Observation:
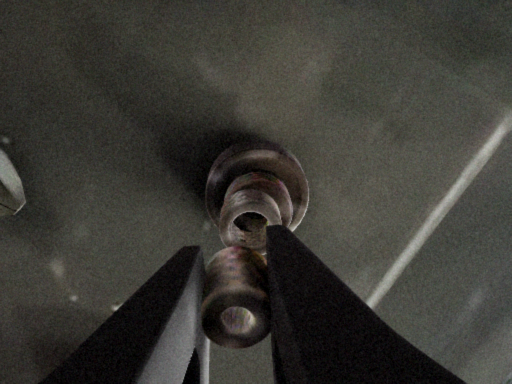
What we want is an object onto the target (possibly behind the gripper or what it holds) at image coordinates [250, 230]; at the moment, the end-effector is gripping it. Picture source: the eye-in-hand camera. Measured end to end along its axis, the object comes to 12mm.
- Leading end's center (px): (237, 272)
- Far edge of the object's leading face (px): (238, 299)
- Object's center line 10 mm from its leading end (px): (237, 311)
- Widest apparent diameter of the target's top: 64 px
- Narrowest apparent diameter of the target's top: 57 px
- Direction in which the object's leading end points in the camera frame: [-0.03, -0.39, 0.92]
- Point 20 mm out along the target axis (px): (253, 276)

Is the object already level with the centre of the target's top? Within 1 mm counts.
No
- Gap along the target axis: 30 mm
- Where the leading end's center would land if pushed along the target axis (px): (238, 203)
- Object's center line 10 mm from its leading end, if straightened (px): (237, 310)

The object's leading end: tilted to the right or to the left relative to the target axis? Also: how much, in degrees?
0°

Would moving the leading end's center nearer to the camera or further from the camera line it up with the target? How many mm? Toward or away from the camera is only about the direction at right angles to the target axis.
Further, 8 mm

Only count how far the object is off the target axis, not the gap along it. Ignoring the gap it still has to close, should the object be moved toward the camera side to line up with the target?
No
